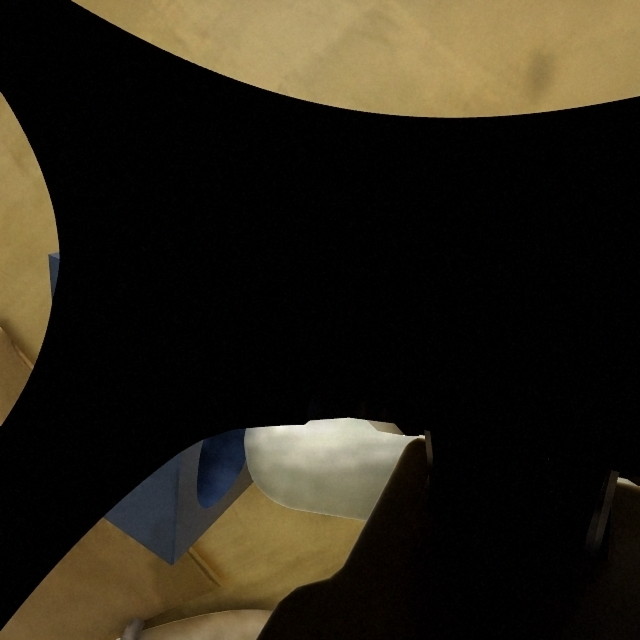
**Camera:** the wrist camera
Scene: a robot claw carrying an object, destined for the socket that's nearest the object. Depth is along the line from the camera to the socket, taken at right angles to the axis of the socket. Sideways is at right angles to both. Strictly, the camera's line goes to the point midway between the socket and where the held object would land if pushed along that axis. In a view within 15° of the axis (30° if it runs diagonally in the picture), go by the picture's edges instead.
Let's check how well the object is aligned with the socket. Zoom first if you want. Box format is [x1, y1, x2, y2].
[120, 310, 400, 590]
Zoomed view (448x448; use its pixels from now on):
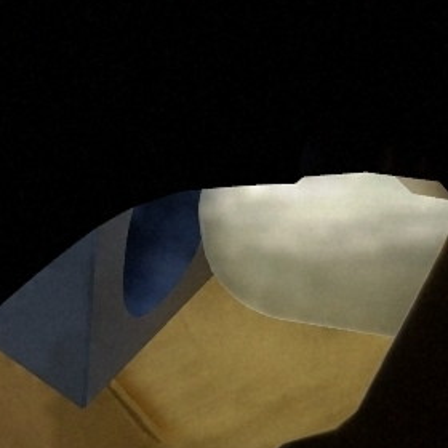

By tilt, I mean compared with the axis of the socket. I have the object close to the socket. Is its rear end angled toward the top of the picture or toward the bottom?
Top

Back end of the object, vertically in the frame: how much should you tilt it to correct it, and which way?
18°, down

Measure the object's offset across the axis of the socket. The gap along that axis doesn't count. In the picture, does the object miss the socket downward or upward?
It misses upward in the picture.

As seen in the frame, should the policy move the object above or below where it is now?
Below
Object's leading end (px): [204, 214]
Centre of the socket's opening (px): [172, 220]
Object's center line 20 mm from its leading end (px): [328, 229]
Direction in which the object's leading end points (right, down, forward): [-0.96, -0.03, 0.27]
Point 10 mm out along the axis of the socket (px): [225, 248]
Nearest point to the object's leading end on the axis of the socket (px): [196, 233]
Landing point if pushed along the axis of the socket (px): [181, 202]
